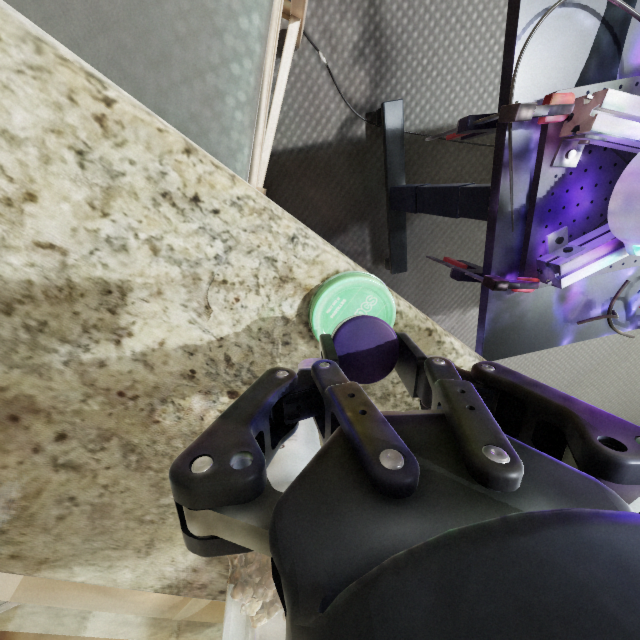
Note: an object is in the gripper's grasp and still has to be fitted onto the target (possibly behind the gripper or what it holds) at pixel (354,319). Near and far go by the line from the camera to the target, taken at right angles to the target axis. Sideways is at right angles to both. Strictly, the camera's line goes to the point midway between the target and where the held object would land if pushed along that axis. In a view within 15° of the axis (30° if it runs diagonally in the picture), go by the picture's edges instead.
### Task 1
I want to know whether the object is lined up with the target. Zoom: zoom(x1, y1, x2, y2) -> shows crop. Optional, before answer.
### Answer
zoom(260, 250, 440, 430)
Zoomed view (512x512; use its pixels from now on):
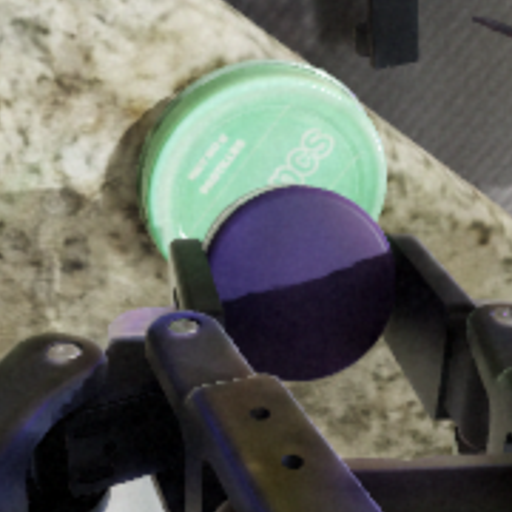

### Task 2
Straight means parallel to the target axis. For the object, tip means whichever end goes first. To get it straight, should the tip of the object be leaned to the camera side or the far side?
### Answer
Lean it 22° to the camera side.

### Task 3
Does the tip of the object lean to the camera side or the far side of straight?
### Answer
It leans to the far side, by 22°.

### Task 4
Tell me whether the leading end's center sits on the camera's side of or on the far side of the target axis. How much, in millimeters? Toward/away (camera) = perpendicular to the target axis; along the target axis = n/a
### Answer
10 mm to the camera's side

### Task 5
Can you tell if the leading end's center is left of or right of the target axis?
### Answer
left

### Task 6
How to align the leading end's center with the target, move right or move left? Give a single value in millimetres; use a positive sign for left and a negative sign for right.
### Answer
-6

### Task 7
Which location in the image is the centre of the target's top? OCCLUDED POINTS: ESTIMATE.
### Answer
(269, 196)

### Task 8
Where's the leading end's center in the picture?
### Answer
(286, 274)

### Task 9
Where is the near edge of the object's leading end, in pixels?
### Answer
(237, 197)

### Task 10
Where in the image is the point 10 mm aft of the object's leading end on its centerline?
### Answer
(296, 282)

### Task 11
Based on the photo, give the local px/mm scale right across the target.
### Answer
3.6

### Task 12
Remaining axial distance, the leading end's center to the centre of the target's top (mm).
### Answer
52 mm

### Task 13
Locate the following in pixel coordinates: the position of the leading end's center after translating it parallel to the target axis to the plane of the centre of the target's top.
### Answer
(235, 180)

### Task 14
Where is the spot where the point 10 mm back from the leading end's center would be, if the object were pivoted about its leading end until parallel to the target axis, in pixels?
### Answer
(300, 299)

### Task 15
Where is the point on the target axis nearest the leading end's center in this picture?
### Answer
(329, 293)

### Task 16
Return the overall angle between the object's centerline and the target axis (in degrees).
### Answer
22
